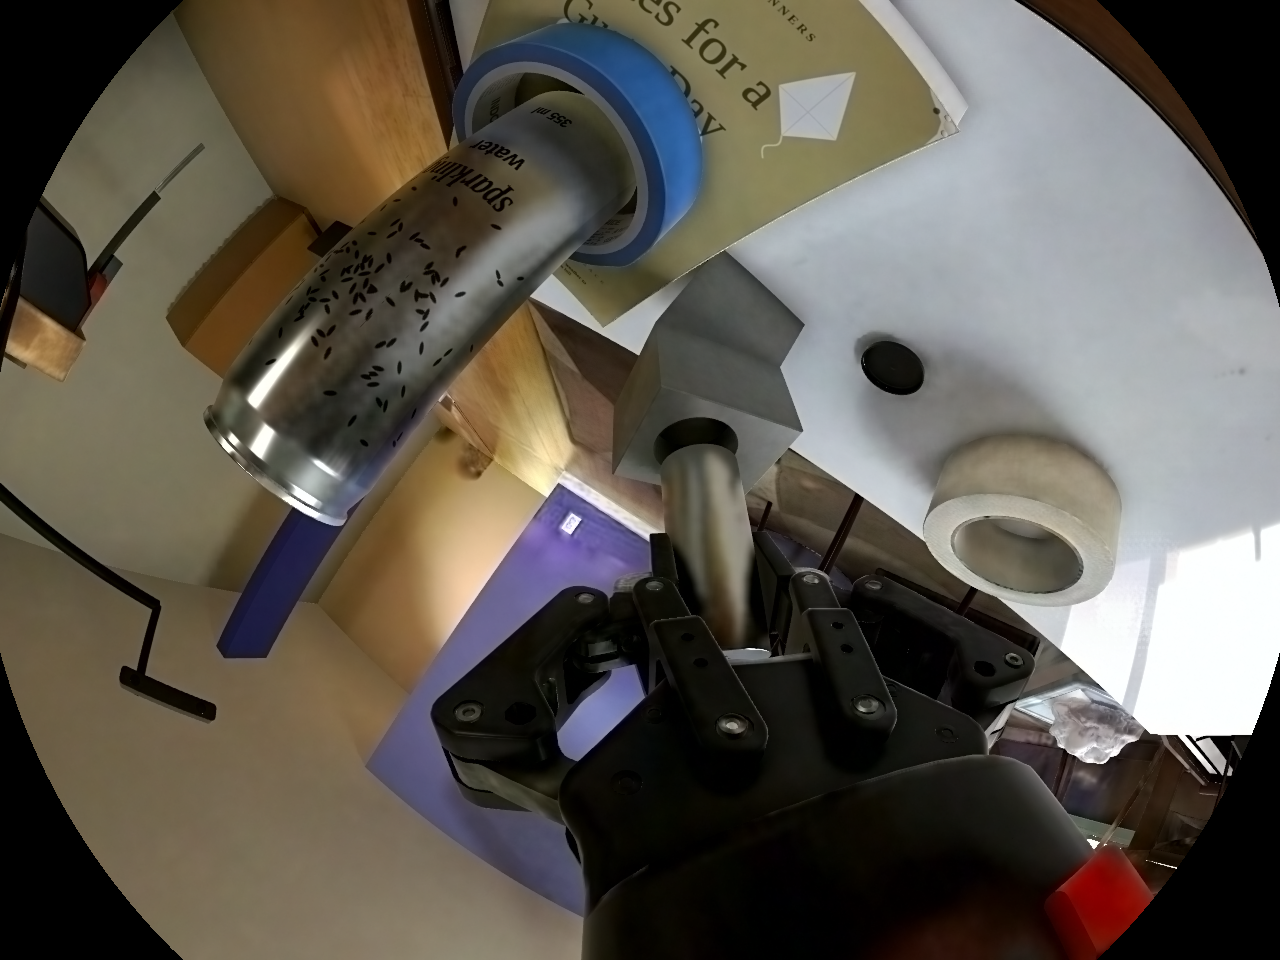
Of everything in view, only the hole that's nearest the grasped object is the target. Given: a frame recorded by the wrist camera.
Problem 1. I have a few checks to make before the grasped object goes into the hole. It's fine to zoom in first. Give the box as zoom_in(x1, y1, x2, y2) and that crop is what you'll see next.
zoom_in(490, 350, 900, 760)
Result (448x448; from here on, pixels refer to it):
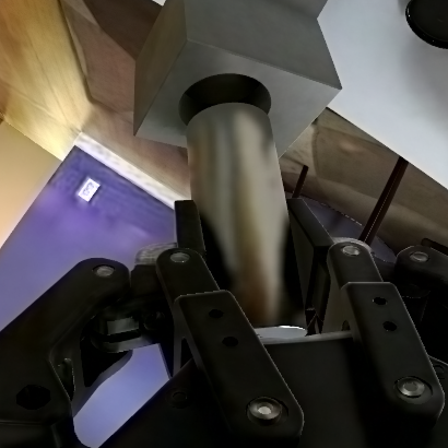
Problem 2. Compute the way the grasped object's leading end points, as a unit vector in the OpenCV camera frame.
[-0.04, -0.81, 0.58]
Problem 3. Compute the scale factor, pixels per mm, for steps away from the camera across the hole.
1.8
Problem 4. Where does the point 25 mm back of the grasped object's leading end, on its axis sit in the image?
(236, 188)
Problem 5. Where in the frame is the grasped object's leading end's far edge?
(231, 153)
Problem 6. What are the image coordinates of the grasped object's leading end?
(228, 130)
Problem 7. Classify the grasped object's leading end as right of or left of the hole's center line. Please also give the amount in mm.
0.1 mm right
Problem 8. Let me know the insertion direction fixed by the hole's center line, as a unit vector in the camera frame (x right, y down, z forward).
[-0.02, -0.78, 0.62]
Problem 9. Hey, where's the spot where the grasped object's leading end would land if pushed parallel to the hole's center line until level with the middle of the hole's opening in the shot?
(227, 119)
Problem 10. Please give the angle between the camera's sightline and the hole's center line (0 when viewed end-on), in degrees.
48
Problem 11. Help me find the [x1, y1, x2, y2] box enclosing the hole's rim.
[178, 73, 271, 136]
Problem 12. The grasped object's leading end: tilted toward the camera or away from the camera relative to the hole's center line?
Toward
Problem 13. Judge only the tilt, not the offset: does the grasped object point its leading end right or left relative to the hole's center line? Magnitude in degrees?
1° left
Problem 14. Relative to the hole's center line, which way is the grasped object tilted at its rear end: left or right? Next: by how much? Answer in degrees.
1° right
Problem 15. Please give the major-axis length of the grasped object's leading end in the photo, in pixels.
85
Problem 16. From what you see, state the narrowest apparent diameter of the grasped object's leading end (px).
50
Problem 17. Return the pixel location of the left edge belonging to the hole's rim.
(178, 113)
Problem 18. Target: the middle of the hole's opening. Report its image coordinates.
(225, 107)
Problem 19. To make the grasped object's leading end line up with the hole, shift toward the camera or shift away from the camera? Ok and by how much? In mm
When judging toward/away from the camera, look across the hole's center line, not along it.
7.2 mm toward
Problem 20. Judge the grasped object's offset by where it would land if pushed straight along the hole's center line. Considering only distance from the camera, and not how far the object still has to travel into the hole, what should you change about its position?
Move it closer to the camera
